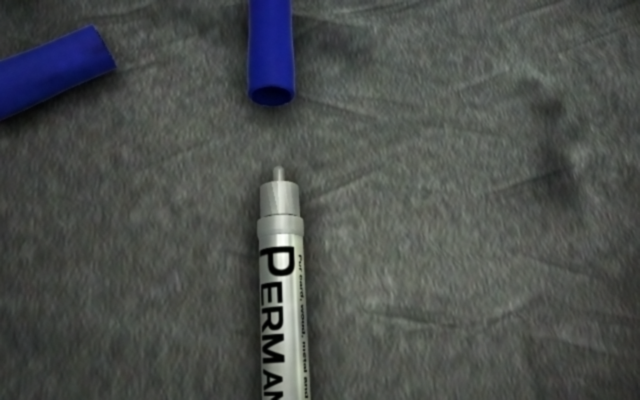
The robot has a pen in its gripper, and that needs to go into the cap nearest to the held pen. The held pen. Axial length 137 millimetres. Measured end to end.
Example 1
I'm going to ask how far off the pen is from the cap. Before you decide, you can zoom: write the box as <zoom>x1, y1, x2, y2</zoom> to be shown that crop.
<zoom>130, 10, 430, 310</zoom>
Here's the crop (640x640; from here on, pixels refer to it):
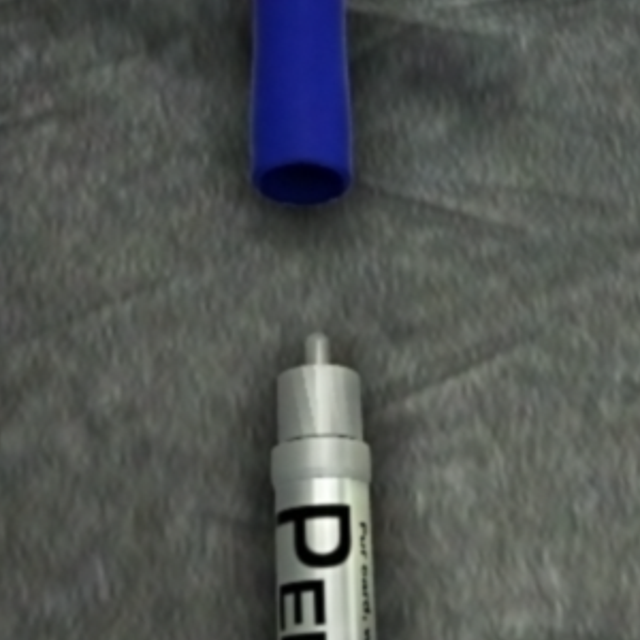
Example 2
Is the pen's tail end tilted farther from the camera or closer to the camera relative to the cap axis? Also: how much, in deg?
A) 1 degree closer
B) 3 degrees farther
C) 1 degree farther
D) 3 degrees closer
D
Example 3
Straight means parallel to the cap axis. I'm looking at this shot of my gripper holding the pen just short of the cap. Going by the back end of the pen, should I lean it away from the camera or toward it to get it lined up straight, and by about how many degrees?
Away from the camera, 3°
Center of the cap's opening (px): [302, 184]
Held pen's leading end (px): [316, 333]
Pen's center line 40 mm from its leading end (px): [325, 586]
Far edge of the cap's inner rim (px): [302, 204]
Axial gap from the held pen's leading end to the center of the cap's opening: 26.0 mm
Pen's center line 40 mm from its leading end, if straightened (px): [321, 588]
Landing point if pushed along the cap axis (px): [314, 184]
